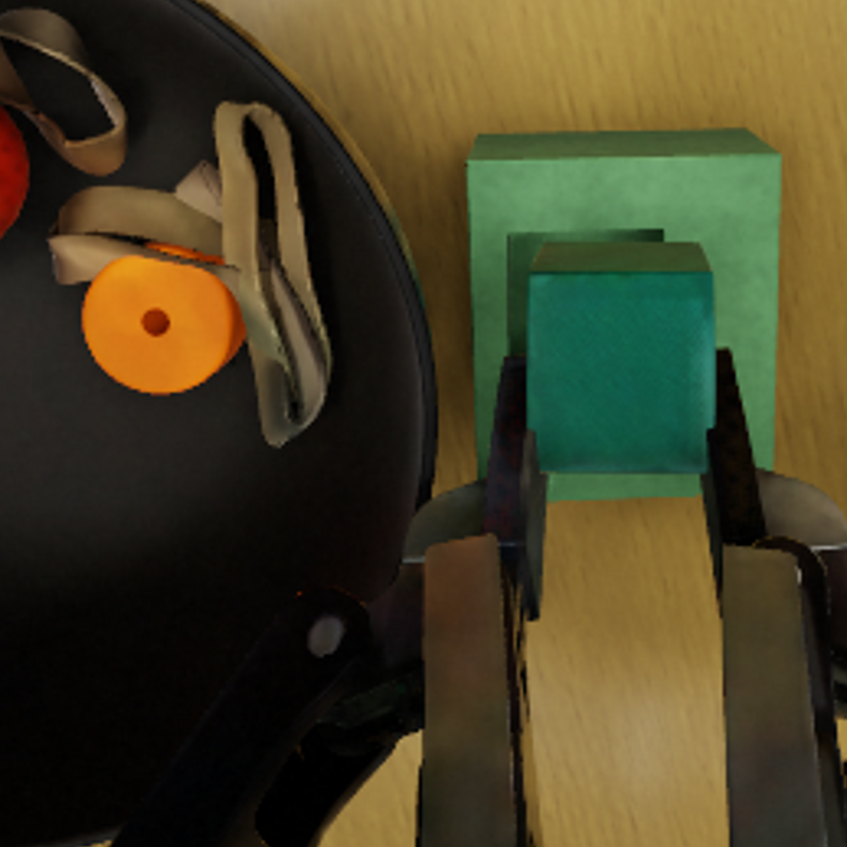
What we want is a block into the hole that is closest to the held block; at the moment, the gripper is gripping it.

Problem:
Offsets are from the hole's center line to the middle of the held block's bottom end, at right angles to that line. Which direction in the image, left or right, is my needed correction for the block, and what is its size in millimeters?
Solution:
Left, 6.5 mm

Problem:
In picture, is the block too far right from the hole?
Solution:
Yes

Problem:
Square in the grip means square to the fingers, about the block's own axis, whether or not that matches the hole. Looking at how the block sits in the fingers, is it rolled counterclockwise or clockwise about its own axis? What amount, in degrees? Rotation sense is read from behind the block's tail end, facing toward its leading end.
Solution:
3° clockwise

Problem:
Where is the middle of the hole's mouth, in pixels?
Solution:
(586,314)

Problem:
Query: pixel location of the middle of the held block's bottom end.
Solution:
(622,328)

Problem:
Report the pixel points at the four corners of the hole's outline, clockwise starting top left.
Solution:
(504,232), (665,228), (665,392), (509,398)

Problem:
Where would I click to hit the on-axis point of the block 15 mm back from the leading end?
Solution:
(619,355)

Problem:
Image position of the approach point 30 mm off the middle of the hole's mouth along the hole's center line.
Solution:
(594,379)

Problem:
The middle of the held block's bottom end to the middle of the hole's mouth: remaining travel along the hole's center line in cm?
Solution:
1.70 cm

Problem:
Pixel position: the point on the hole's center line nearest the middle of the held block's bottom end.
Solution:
(590,348)

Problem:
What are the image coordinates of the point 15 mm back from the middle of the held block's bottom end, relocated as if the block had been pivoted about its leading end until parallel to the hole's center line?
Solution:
(629,363)

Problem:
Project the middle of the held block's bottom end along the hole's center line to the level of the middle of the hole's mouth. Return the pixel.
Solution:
(615,296)
